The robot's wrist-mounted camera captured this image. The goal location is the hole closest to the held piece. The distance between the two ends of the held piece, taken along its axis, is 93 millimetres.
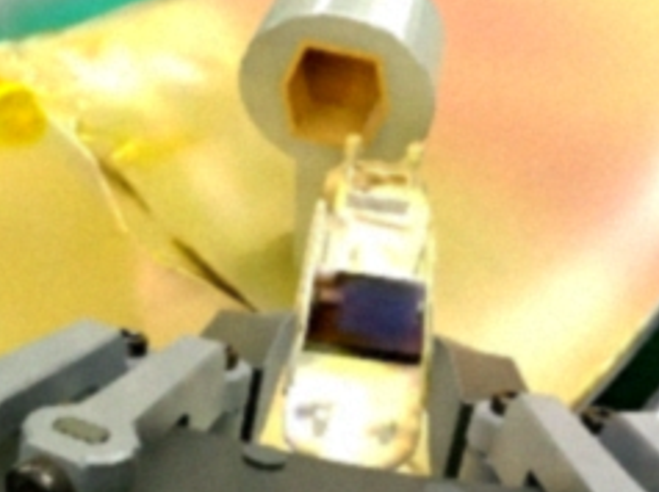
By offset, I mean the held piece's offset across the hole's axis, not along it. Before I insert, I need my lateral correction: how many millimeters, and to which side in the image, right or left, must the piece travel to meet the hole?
17.9 mm, left

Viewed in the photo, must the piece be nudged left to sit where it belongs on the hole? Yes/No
Yes

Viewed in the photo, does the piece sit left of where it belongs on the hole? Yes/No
No

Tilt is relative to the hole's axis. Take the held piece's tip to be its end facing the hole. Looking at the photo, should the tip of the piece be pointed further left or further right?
It should be pointed further right.

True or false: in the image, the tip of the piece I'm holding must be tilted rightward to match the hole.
True

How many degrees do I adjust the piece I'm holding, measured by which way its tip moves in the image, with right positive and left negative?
6°
